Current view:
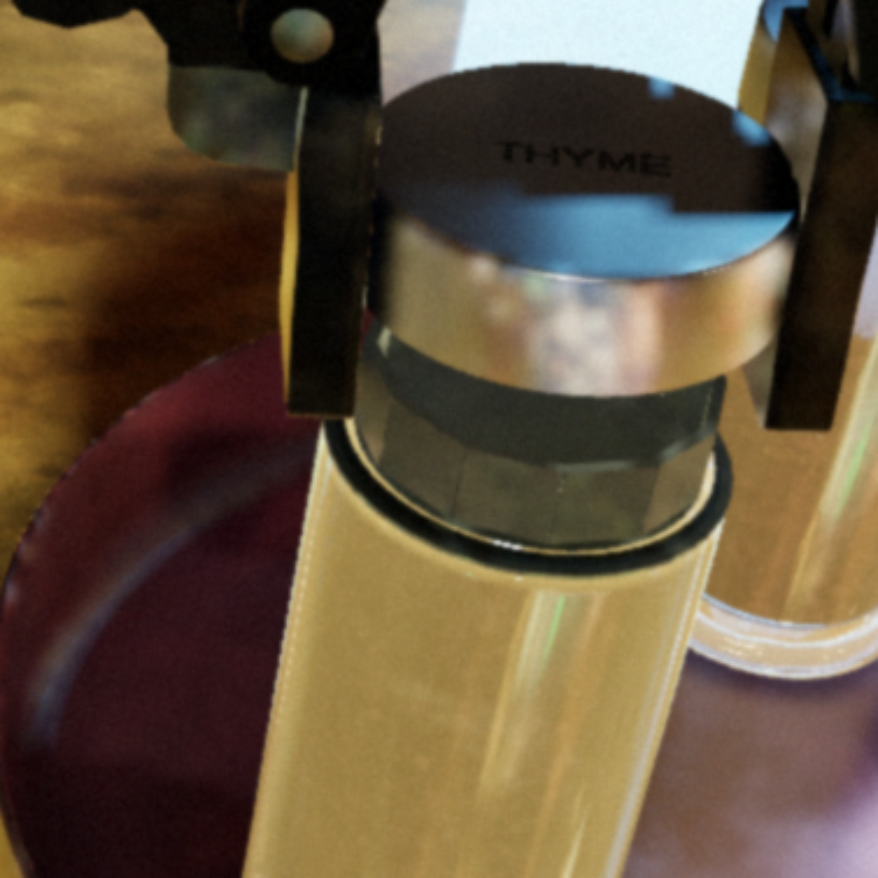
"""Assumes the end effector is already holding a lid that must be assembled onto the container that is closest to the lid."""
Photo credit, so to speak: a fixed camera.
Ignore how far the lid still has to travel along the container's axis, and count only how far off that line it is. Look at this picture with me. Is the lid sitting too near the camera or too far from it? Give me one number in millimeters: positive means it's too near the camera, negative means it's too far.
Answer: +1.6 mm
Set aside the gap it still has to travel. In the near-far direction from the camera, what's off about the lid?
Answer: It's too near the camera.
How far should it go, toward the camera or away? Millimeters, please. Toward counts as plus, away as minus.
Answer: -1.6 mm
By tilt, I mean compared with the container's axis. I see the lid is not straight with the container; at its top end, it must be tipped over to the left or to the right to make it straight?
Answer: It must be tipped to the right.
